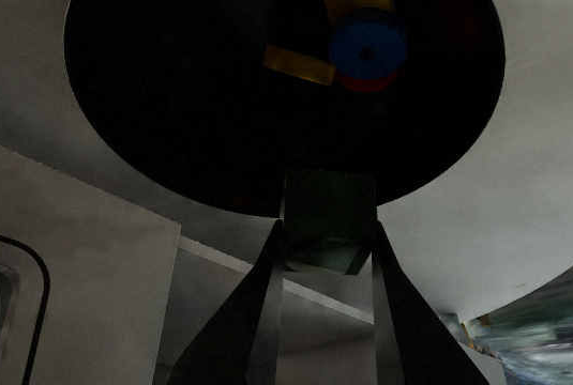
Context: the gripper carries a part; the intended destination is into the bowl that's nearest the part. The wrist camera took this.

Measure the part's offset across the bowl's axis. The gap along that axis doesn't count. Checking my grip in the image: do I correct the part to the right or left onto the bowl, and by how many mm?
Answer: Left, 15.8 mm
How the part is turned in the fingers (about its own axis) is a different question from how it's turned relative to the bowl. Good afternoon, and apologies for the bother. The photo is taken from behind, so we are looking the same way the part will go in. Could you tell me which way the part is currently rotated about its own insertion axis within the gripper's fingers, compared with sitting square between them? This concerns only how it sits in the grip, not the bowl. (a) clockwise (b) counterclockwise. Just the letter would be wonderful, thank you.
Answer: a
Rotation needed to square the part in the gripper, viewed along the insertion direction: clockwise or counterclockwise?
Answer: Counterclockwise
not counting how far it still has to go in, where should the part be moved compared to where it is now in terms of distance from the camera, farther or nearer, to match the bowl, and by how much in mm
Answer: nearer, 28.6 mm
